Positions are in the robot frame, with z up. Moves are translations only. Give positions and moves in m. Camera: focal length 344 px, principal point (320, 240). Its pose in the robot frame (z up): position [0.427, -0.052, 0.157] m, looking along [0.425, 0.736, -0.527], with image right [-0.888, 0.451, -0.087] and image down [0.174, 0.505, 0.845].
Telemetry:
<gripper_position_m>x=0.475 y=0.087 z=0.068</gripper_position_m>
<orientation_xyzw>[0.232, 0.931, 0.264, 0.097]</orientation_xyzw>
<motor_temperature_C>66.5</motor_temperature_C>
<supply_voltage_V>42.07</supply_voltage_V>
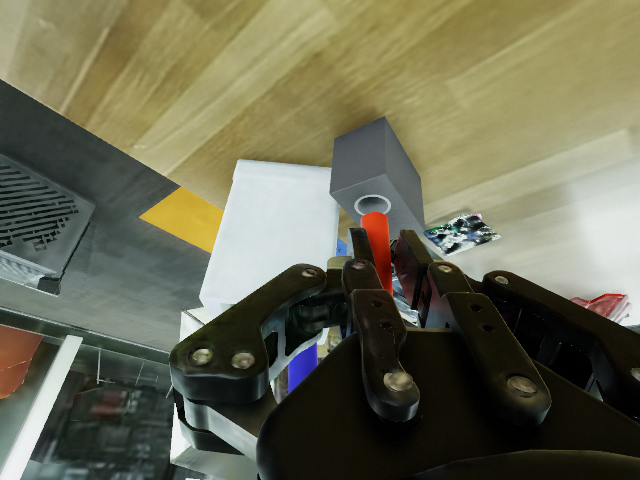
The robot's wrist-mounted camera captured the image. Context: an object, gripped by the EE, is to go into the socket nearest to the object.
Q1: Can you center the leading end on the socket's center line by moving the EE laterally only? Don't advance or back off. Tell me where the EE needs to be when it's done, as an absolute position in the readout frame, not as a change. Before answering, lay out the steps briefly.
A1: Now at x=0.475 y=0.087 z=0.068
Move by x=0.000 y=-0.004 z=0.000
x: 0.475 + 0.000 = 0.475
y: 0.087 - 0.004 = 0.083
z: 0.068 + 0.000 = 0.068
Final answer: x=0.475 y=0.083 z=0.068
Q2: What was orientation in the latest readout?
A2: [0.232, 0.931, 0.264, 0.097]
